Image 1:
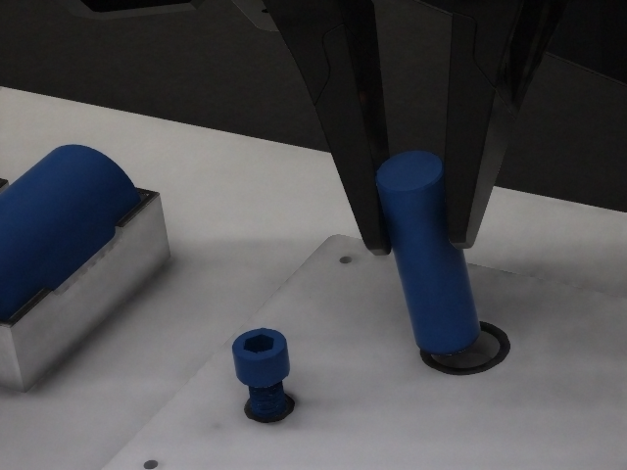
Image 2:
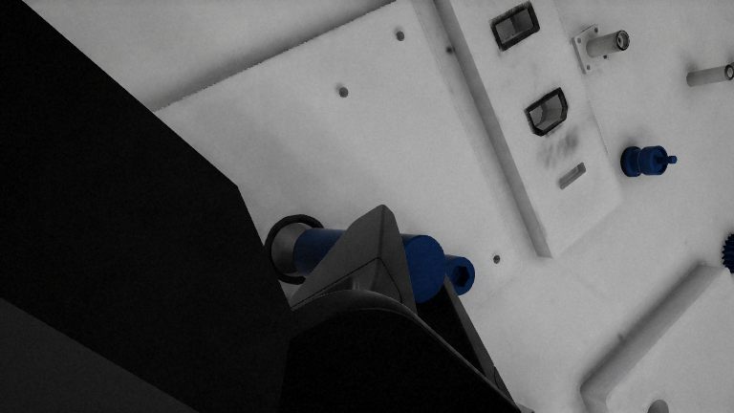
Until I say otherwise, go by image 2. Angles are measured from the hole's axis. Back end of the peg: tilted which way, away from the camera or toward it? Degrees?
Away from the camera, 7°
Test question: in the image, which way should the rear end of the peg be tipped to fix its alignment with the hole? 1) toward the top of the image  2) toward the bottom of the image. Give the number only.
2
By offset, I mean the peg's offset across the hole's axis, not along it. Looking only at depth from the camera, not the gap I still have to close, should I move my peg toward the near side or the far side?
Toward the near side.
